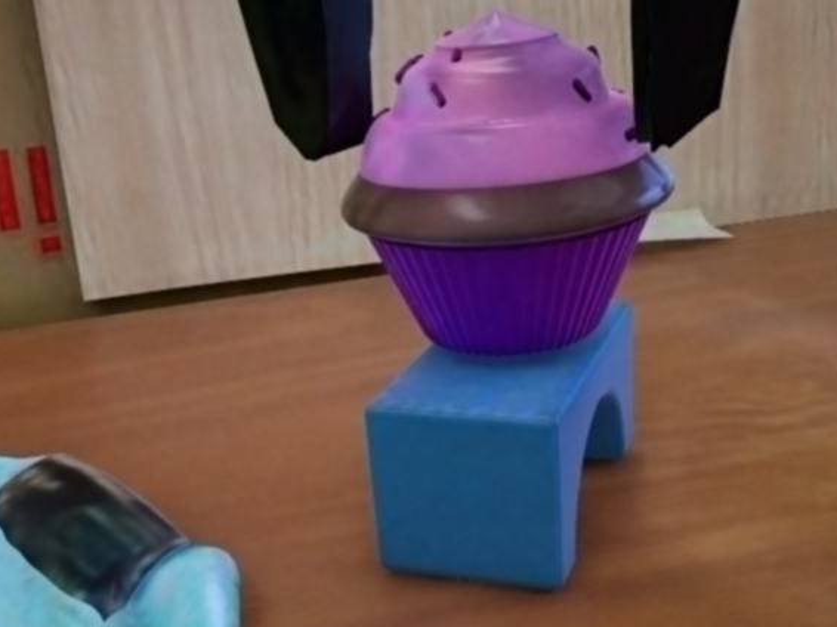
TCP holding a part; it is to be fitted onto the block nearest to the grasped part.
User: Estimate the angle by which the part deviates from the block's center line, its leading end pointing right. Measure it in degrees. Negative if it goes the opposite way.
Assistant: 1

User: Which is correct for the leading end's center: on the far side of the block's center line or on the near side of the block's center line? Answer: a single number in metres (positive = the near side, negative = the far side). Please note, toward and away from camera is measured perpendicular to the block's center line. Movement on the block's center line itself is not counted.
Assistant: -0.0039

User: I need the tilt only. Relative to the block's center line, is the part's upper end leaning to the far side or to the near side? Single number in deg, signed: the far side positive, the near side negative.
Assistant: -1
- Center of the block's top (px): [510, 347]
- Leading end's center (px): [511, 329]
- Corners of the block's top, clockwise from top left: [360, 407], [476, 294], [633, 298], [556, 420]
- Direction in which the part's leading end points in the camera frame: [0.10, 0.91, 0.39]
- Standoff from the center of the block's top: 0.0019 m
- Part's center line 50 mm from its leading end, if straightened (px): [498, 24]
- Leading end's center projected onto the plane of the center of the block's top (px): [512, 340]
